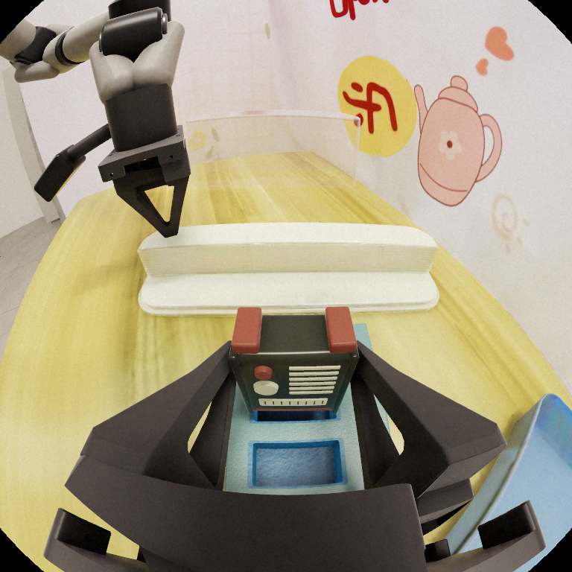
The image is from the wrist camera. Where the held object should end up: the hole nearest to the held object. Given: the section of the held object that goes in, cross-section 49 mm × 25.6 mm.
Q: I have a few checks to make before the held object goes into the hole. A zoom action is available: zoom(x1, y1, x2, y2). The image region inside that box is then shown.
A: zoom(200, 320, 360, 480)
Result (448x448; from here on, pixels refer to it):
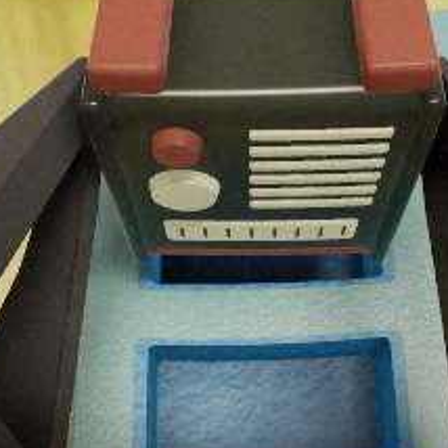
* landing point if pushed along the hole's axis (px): (257, 232)
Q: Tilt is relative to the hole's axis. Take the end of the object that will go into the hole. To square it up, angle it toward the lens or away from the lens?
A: Away from the lens
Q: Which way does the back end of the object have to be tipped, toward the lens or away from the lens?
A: Toward the lens
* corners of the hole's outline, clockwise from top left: (154, 174), (370, 169), (383, 276), (149, 283)
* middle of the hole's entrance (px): (265, 227)
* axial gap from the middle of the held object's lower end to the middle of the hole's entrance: 12.3 mm
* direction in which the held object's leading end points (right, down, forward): [0.01, 0.76, 0.65]
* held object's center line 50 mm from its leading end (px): (262, 72)
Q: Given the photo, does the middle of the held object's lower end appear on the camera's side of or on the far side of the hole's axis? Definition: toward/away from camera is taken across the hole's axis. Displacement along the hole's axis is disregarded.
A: camera's side
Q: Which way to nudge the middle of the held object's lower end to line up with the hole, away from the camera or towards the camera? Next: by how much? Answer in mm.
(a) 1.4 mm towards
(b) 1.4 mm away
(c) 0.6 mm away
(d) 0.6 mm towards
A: b
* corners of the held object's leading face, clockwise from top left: (146, 160), (371, 158), (382, 264), (137, 266)
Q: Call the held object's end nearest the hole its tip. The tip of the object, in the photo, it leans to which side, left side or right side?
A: right
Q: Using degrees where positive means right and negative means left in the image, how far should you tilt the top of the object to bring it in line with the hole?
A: 1.5°
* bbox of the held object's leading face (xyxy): [137, 158, 382, 266]
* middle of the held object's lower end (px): (259, 213)
